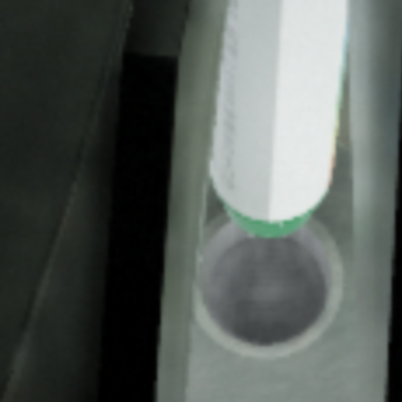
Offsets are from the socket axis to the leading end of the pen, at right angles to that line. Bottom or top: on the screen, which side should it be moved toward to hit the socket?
bottom
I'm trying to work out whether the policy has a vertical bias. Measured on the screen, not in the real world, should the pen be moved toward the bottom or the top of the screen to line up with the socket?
Bottom
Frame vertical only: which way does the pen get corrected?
Toward the bottom
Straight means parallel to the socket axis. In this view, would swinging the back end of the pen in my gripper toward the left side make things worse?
No
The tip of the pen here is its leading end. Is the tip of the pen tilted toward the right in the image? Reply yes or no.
no
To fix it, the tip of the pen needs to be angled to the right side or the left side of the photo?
It needs to be angled to the right side.
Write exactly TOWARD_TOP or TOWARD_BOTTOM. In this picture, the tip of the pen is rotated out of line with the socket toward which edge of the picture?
TOWARD_BOTTOM
